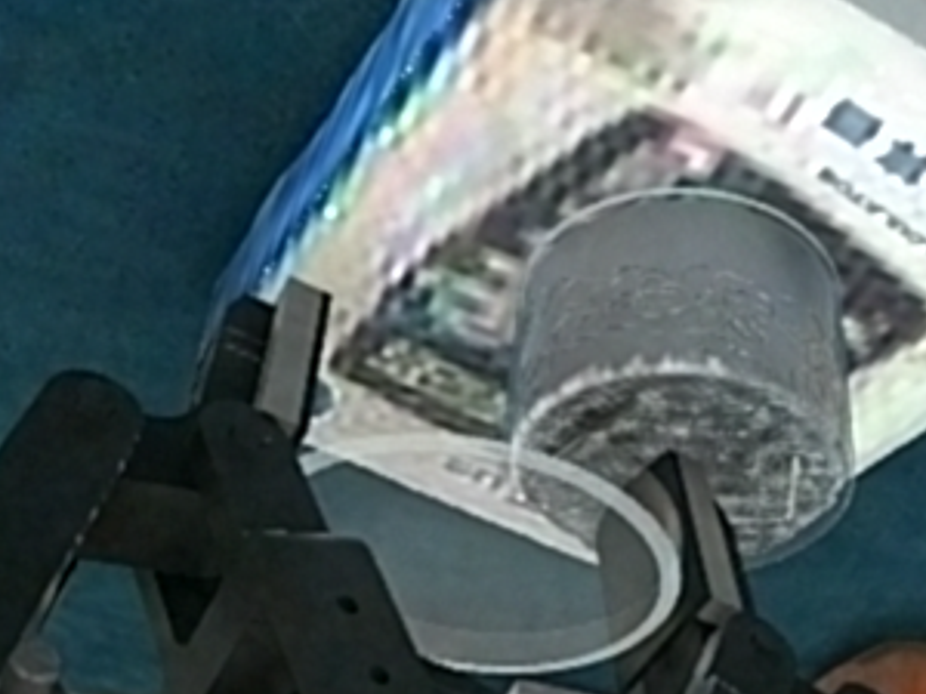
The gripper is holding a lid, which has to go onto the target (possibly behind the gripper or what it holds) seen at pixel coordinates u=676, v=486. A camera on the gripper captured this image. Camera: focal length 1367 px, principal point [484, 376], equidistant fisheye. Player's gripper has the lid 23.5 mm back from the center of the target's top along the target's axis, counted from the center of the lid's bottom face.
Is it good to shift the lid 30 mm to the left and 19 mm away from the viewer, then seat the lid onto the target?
No. That move goes the wrong way. Shift the lid 30 mm to the right and 19 mm away from the viewer. Then guide it straight on.

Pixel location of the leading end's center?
[469, 528]

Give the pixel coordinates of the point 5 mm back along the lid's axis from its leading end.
[464, 558]

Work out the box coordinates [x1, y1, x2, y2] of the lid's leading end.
[262, 393, 681, 634]

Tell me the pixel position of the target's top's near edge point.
[695, 371]

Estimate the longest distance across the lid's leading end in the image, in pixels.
423 px

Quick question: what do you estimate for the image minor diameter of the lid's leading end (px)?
233 px

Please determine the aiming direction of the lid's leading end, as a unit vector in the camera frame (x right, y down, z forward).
[0.14, -0.76, 0.63]

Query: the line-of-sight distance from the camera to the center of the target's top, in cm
22.1 cm

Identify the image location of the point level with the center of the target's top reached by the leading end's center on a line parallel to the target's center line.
[486, 398]

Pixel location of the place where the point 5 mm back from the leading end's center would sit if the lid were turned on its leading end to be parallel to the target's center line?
[465, 559]

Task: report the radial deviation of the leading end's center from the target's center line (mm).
36 mm
